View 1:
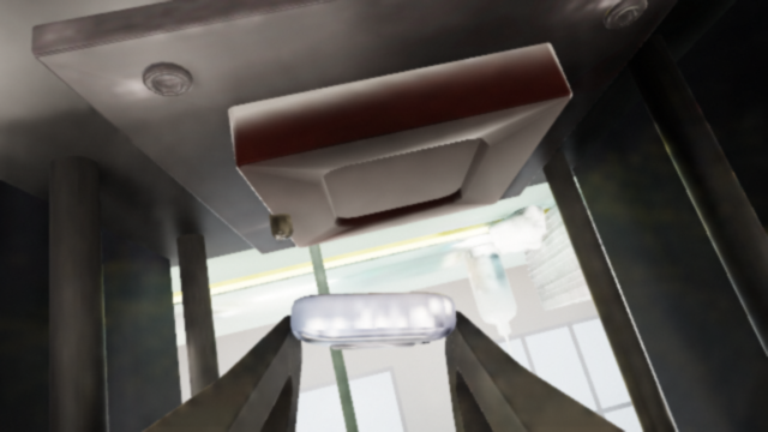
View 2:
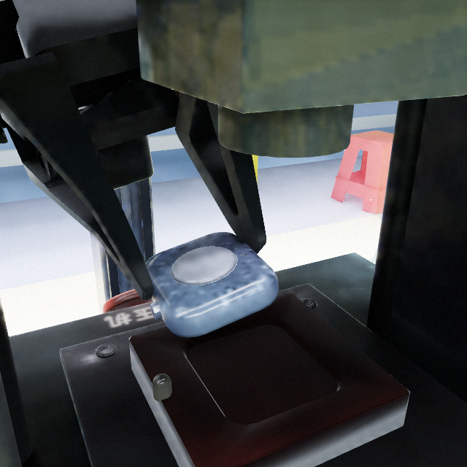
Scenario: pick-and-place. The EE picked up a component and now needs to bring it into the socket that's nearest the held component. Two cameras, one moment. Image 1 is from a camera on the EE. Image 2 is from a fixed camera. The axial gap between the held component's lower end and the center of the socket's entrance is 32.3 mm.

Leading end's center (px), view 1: (372, 303)
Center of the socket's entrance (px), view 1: (403, 190)
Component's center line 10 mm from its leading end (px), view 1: (372, 342)
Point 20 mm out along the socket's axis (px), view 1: (419, 252)
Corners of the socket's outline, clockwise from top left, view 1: (314, 172), (497, 133), (463, 202), (336, 231)
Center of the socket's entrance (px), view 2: (259, 362)
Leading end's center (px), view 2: (209, 289)
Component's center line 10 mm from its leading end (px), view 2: (203, 265)
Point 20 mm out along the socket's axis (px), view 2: (260, 317)
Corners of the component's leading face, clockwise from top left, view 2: (141, 280), (233, 244), (289, 300), (178, 348)
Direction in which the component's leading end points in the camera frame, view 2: [0.17, 0.86, 0.48]
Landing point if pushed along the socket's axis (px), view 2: (210, 364)
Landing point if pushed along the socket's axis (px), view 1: (347, 194)
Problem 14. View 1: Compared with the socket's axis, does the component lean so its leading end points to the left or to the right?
Right
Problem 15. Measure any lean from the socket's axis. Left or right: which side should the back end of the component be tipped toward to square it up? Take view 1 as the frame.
Right
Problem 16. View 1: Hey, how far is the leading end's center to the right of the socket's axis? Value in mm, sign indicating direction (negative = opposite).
-16.5
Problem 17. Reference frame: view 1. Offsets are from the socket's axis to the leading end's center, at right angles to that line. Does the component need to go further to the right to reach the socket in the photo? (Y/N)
Y
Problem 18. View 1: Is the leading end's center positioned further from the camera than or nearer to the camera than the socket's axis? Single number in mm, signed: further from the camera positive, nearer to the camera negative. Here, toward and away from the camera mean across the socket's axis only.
-8.1
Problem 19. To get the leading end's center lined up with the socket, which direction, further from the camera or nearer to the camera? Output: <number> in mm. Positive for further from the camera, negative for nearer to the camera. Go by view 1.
8.1
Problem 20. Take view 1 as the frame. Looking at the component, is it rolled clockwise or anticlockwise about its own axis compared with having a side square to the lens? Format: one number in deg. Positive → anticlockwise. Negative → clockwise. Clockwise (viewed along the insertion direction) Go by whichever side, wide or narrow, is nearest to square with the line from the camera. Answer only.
-1.7
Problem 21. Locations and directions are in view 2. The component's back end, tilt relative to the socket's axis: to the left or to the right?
Left
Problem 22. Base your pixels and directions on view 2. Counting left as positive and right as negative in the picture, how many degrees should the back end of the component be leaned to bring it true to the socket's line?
-10.3°
